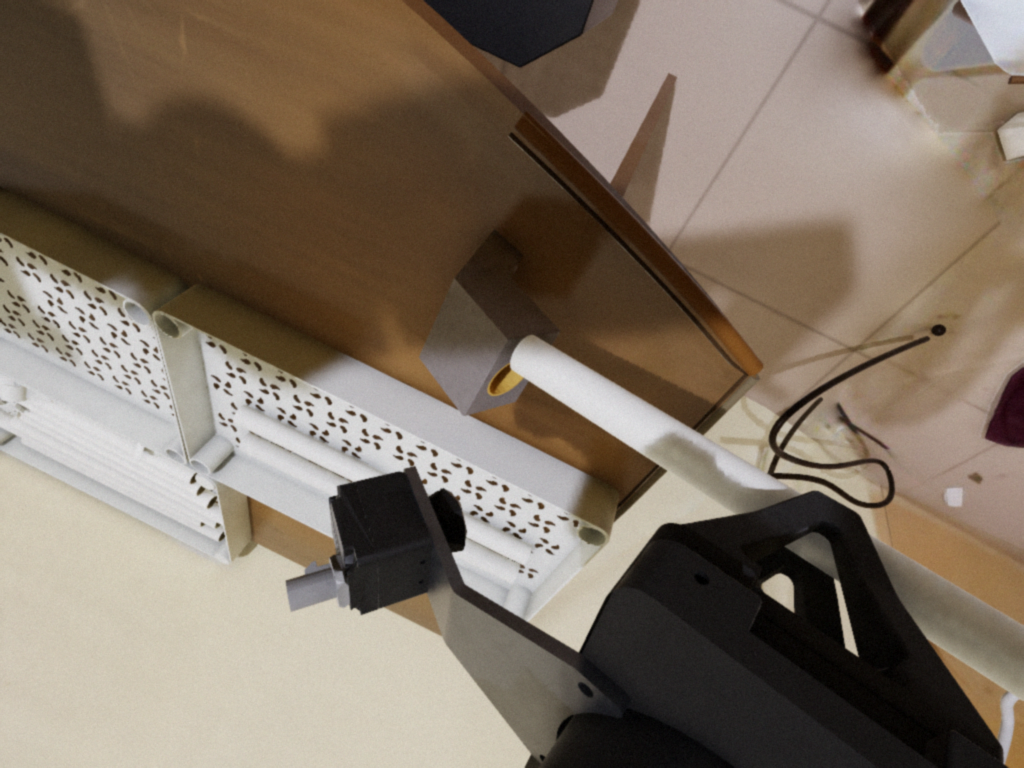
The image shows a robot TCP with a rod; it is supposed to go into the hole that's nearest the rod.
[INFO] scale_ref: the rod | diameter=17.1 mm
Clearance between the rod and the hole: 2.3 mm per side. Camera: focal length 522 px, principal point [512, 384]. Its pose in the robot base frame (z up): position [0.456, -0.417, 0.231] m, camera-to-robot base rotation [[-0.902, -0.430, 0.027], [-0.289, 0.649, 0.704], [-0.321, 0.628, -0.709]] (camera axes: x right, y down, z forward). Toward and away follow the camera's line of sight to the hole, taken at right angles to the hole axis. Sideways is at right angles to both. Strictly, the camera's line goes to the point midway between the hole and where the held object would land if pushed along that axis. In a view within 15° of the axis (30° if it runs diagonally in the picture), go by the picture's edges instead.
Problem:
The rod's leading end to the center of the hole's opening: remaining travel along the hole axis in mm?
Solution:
3.8 mm
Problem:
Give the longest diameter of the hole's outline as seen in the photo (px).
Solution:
48
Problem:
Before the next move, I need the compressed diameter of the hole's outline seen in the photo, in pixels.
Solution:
20
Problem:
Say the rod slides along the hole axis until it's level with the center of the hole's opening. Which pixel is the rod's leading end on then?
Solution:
[518, 347]
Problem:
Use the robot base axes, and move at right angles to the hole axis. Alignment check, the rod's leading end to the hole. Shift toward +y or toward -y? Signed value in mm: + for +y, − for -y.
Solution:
20.5
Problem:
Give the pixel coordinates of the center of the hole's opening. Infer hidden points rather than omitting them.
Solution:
[509, 377]
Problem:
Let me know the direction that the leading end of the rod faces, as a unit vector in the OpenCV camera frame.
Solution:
[-0.74, -0.49, 0.45]
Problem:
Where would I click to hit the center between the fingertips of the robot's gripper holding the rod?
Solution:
[819, 523]
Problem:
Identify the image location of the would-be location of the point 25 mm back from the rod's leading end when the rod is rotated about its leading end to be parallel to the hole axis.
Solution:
[561, 395]
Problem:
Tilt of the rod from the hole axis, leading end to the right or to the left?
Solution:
Left
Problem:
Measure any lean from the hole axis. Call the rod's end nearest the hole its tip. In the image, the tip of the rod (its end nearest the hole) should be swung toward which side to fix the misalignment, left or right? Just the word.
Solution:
right
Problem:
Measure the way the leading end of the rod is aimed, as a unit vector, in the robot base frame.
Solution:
[0.90, 0.21, -0.39]
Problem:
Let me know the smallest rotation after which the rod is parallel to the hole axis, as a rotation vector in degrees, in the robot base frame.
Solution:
[-7, 9, -10]
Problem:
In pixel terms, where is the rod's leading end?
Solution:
[523, 353]
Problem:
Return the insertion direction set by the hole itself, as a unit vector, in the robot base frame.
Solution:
[0.84, 0.00, -0.54]
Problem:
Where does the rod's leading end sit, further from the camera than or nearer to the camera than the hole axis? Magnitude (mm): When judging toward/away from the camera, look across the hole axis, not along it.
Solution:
17.1 mm nearer
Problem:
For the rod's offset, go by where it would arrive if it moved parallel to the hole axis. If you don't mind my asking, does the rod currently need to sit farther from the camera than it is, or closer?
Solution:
farther
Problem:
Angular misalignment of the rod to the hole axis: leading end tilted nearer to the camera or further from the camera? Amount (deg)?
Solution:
3.2 degrees further
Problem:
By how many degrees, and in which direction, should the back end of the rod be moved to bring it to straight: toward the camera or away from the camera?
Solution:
3.2°, away from the camera
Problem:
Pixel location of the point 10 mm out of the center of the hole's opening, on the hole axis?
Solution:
[522, 393]
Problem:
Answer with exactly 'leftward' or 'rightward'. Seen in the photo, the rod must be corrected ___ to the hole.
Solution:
leftward
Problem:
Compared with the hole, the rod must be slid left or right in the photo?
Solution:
Left
